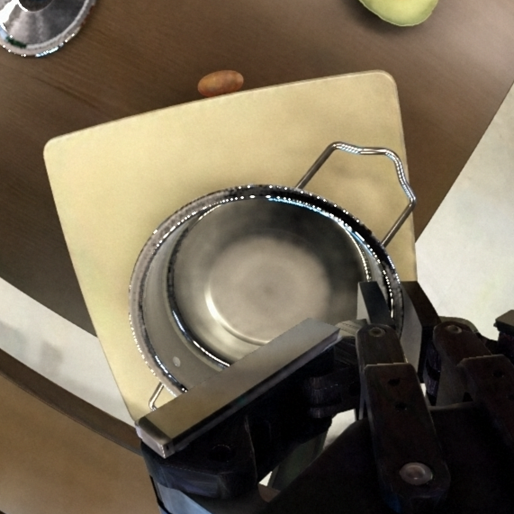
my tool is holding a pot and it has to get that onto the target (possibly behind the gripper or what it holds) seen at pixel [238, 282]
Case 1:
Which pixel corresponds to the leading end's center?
(268, 290)

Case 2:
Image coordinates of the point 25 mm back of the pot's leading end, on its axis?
(264, 319)

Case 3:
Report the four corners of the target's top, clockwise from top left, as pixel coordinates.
(37, 144), (395, 69), (423, 397), (134, 427)

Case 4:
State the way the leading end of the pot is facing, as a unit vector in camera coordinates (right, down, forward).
[0.03, -0.30, 0.95]

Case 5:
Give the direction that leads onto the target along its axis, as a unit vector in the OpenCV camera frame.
[0.03, -0.31, 0.95]

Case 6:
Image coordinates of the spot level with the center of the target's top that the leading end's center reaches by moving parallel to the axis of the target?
(269, 287)

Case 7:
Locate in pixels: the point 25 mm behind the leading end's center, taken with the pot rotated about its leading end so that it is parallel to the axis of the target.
(263, 319)

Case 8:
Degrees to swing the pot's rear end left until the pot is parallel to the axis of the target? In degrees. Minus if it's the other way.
0

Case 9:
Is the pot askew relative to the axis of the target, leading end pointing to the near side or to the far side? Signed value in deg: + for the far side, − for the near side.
0

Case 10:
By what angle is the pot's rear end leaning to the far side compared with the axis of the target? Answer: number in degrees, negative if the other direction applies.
0

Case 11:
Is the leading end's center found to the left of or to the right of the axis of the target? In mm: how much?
Right, 12.8 mm

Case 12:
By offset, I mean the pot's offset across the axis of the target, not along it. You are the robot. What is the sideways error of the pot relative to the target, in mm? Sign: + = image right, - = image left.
+12.8 mm
